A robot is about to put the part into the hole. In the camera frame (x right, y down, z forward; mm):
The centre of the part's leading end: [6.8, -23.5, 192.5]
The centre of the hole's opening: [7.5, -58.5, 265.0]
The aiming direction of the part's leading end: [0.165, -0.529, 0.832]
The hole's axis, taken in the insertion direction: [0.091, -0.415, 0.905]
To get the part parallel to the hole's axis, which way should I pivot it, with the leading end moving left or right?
left
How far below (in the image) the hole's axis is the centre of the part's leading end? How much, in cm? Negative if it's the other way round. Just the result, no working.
0.16
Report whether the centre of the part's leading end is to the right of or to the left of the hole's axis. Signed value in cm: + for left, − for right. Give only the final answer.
-0.67
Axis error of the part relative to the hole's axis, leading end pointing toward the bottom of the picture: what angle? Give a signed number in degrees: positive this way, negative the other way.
-8
